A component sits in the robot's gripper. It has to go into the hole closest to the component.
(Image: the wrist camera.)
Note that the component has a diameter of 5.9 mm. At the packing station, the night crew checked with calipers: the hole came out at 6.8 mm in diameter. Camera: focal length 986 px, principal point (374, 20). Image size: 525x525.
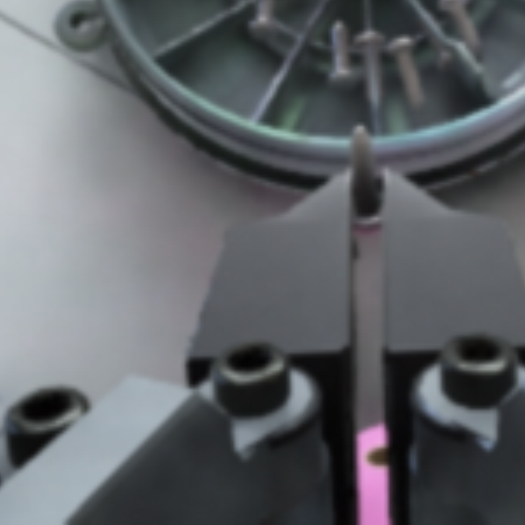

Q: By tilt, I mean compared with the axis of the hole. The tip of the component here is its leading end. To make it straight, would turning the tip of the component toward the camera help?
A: Yes
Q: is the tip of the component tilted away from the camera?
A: yes
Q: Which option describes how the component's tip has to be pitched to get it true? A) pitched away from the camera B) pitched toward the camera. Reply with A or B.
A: B
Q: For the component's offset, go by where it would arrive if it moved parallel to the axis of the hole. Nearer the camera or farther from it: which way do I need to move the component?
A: Farther from it.
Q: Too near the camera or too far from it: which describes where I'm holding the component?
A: Too near the camera.
